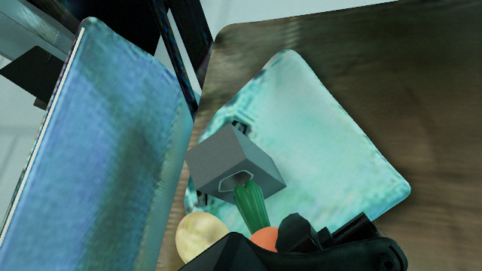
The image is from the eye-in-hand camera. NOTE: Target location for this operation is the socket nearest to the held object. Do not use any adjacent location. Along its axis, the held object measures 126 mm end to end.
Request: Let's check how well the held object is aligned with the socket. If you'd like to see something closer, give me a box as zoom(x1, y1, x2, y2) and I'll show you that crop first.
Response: zoom(180, 141, 310, 271)
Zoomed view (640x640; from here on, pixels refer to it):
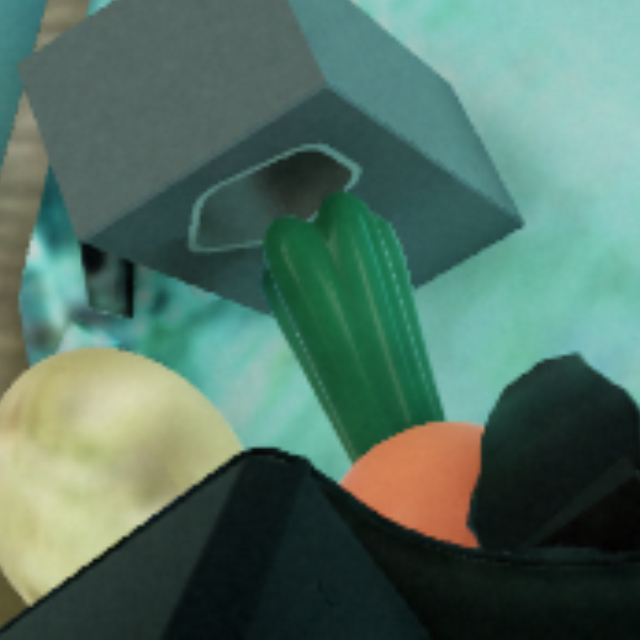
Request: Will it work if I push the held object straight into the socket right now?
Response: Not yet. Tilt the held object's rear end 10.1 degrees further from the camera, pivoting on its leading end. Move the held object 3.4 mm to the left. Then push it straight in.
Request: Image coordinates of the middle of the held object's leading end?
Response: [314, 227]
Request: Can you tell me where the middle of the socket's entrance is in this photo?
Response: [271, 201]
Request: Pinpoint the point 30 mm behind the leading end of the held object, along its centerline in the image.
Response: [407, 442]
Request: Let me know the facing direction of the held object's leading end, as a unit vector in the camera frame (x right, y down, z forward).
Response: [-0.33, -0.67, 0.67]
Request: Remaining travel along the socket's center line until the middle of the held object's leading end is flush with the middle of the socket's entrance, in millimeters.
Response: 5.6 mm
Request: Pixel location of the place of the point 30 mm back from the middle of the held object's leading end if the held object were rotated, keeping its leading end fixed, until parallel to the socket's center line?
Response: [417, 457]
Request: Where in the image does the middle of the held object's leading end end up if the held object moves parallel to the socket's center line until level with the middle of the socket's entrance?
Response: [296, 188]
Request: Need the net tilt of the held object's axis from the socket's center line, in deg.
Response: 10.1 degrees
